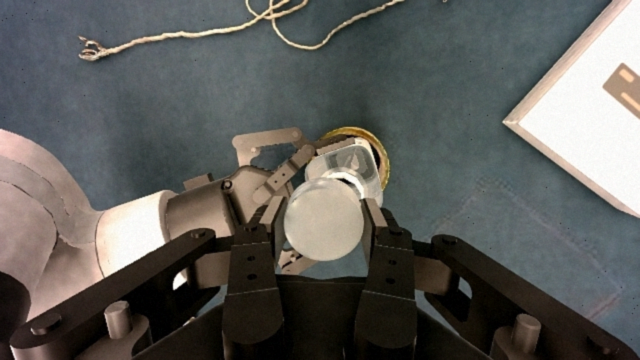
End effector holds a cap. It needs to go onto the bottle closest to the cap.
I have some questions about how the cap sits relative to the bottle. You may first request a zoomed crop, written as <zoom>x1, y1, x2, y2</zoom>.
<zoom>230, 110, 380, 260</zoom>
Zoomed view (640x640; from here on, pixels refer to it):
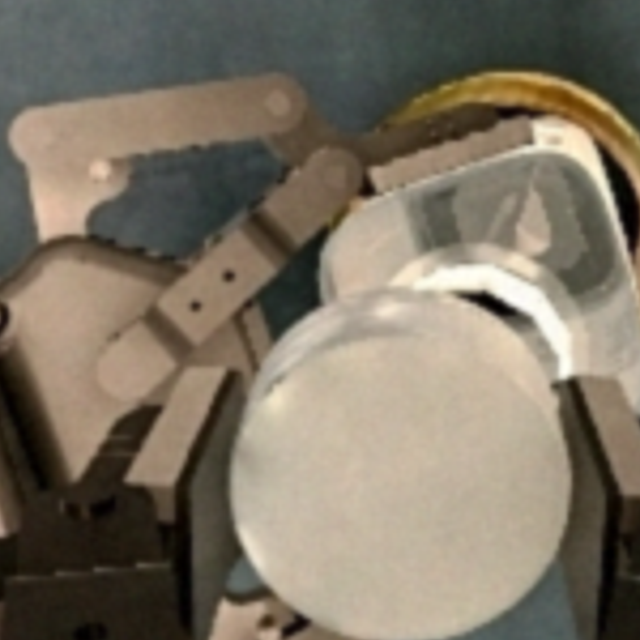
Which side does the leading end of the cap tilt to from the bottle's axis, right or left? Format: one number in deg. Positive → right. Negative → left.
-8
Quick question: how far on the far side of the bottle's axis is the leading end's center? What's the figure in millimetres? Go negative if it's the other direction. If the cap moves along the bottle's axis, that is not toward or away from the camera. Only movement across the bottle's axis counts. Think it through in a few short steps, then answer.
Leading end at (401, 436), bottle at (464, 385)
Gap along the axis ≈ 41.0 mm
Pushed straight on, it lands at (435, 358)
Its miss has a component of 15.4 px towards the camera
Scale that way ≈ 5.95 px/mm
Offset = 15.4 / 5.95 = 2.6 mm
=> -2.6
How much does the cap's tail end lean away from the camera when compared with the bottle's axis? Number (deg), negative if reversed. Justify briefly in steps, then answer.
If it were straight, the cap would be seen about 20° from end-on
It's seen about 23° from end-on
Its tail end leans 23 - 20 = 3° away from the camera, so its leading end points towards the camera
=> +3
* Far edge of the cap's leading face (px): (350, 568)
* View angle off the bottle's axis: 16°
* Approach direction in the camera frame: [0.15, -0.20, 0.97]
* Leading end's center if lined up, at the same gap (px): (436, 470)
